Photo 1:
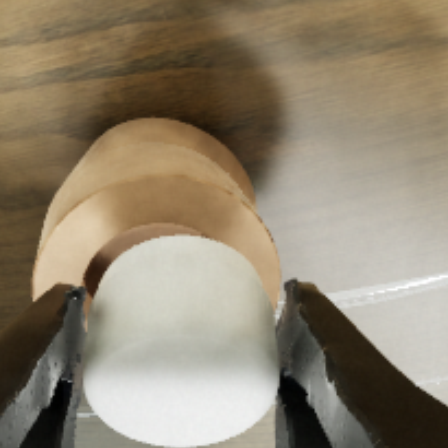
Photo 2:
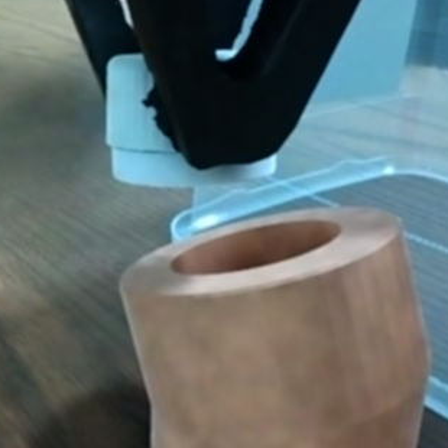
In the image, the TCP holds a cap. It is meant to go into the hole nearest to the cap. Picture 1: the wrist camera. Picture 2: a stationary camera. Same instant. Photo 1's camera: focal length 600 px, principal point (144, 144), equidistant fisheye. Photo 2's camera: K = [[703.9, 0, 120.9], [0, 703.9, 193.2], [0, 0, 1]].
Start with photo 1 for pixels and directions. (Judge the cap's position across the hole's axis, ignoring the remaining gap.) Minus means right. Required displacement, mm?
3.7 mm

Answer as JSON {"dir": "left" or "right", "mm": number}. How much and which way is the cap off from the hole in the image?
{"dir": "right", "mm": 3.7}

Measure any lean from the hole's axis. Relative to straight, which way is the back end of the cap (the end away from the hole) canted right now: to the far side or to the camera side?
Far side

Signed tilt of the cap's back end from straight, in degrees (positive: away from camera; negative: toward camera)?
+10°

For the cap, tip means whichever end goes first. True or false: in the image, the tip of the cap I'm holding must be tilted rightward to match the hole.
False

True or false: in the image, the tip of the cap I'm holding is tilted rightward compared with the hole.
True

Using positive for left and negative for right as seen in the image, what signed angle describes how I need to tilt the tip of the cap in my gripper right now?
9°

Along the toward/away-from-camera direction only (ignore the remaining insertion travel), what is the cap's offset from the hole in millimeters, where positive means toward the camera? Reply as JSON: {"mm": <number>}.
{"mm": 6.4}

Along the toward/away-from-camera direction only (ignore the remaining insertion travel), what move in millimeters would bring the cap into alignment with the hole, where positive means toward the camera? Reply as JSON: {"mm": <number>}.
{"mm": -6.4}
